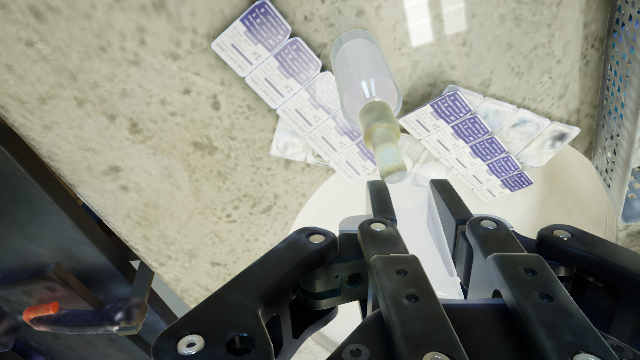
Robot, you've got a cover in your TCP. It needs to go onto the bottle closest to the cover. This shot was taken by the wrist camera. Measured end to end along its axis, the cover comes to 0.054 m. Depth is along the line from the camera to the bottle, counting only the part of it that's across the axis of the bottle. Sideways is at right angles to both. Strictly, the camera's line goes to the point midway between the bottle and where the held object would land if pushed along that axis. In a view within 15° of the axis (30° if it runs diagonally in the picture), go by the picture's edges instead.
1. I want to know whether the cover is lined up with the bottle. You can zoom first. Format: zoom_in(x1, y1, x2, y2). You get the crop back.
zoom_in(320, 120, 500, 300)
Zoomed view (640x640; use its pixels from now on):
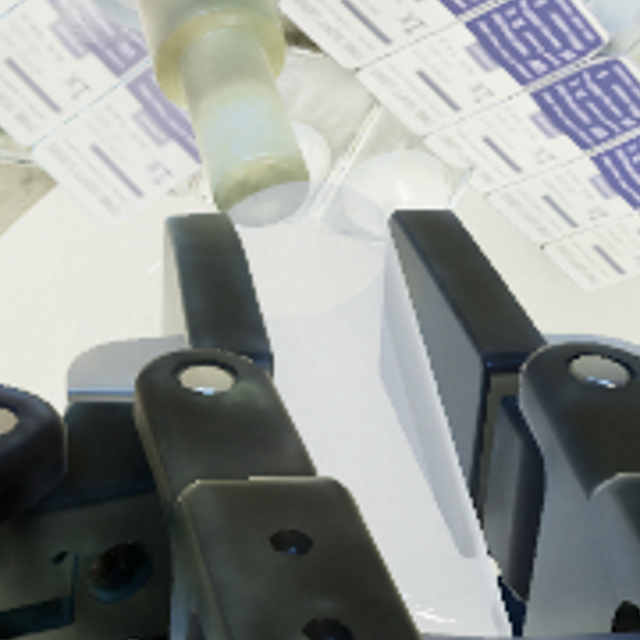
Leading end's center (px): (297,251)
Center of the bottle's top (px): (263,195)
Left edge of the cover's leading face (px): (206,275)
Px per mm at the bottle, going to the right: 8.3
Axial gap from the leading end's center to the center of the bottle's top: 12.9 mm
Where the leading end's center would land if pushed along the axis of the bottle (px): (273,180)
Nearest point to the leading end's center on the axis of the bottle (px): (286,266)
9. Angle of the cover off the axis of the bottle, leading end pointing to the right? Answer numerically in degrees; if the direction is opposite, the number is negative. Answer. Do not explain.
3
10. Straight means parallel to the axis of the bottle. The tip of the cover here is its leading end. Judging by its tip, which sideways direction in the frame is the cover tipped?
Right
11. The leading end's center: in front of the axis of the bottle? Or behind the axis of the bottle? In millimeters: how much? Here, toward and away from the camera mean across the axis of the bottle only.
In front, 1.7 mm
